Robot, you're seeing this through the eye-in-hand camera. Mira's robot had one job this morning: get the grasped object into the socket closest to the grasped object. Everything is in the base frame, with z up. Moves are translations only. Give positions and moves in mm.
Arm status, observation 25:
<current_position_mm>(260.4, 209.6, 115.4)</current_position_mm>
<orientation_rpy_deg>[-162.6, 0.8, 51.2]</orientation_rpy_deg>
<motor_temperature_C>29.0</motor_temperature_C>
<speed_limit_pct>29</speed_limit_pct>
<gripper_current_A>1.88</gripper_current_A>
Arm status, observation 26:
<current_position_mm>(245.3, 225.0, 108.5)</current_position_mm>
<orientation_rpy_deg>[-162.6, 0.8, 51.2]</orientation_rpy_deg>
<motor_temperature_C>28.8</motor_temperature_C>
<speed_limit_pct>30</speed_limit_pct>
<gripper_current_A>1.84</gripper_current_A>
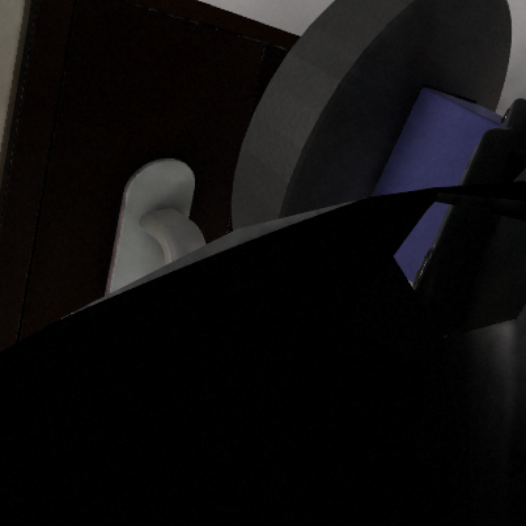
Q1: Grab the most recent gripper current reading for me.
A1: 1.84 A

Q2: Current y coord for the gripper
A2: 225.0
